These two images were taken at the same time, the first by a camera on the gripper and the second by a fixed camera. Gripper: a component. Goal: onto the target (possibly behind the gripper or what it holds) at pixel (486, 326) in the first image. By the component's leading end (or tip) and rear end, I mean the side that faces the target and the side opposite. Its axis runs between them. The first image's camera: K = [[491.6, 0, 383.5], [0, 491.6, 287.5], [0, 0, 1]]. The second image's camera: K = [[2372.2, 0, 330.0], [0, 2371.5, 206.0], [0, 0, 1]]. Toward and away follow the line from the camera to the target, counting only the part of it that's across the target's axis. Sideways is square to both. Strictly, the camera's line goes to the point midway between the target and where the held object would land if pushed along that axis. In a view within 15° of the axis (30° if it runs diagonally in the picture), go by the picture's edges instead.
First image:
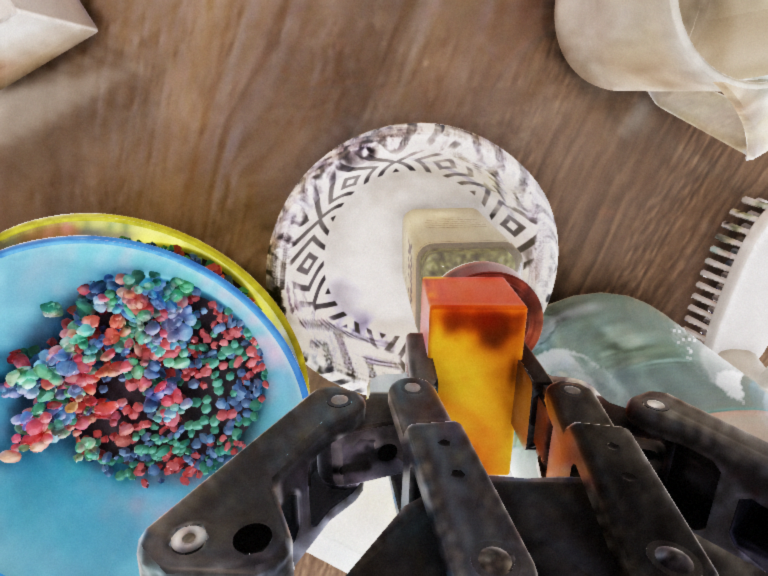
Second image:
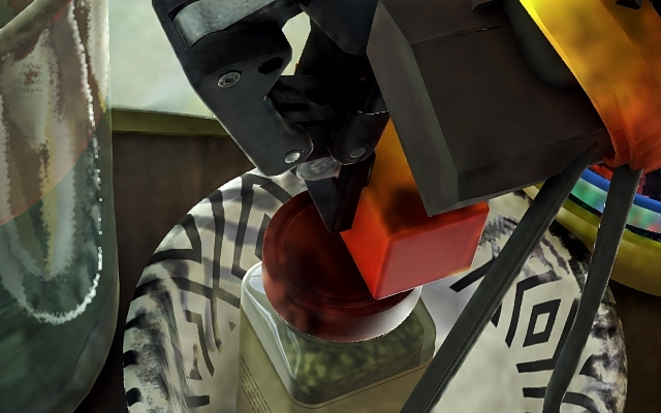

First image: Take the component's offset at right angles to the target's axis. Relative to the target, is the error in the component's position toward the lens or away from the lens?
Away from the lens
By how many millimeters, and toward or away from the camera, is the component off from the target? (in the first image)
1 mm away from the camera.
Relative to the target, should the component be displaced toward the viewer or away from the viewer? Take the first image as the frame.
Toward the viewer
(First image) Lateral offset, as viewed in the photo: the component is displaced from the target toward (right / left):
Left
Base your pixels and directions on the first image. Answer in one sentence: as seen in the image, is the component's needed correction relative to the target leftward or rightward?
Its needed correction is rightward.
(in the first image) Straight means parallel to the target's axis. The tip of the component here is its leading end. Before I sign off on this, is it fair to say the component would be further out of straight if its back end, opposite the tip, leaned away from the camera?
No
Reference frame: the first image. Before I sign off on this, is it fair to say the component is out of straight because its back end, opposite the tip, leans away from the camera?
No
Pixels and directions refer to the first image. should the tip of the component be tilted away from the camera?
no
